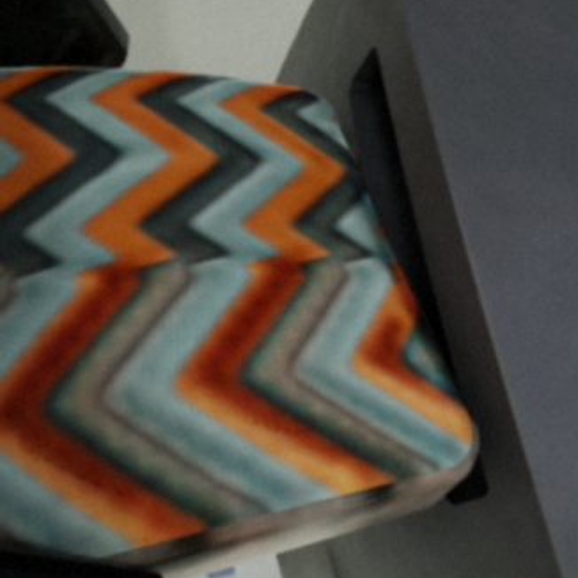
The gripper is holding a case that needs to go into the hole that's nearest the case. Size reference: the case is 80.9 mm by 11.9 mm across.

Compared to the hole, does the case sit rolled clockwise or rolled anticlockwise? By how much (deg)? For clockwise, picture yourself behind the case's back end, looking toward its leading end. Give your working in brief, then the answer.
Across its leading end, its midline runs from [320, 121] to [469, 466]
Matched to the hole, that would run from [342, 86] to [434, 487]
So it's rolled about 14° anticlockwise
Answer: 14° anticlockwise
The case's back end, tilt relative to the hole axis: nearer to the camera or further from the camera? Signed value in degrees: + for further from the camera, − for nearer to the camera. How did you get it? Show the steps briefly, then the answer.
If it were straight, the case would be seen about 65° from end-on
It's seen about 58° from end-on
Its back end leans 65 - 58 = 7° nearer to the camera, so its leading end points further from the camera
Answer: -7
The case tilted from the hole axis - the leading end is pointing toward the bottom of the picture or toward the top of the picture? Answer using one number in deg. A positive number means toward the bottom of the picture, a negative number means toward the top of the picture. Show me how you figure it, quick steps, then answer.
Leading end at [375, 257]
50 mm back along its center line: [47, 267]
If it were straight, that would be at [50, 291]
The difference has a component of 24.5 px toward the top of the picture
At about 7.9 px/mm, that's 24.5 / 7.9 = 3.1 mm
Its back end leans asin(3.1 / 50) = 4° that way, so its leading end points toward the bottom of the picture
Answer: +4
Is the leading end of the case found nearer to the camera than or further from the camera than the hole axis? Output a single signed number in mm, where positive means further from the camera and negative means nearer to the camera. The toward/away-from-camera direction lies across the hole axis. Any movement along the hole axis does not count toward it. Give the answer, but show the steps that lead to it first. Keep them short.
Leading end at [375, 257], hole at [399, 248]
Gap along the axis ≈ 3.1 mm
Pushed straight in, it lands at [392, 256]
Its miss has a component of 7.3 px further from the camera
Scale that way ≈ 2.86 px/mm
Offset = 7.3 / 2.86 = 2.6 mm
Answer: +2.6
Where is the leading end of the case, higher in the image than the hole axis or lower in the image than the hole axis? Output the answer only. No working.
lower
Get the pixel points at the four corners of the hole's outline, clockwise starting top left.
[375, 42], [491, 495], [447, 507], [347, 88]
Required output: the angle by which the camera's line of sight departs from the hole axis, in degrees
62
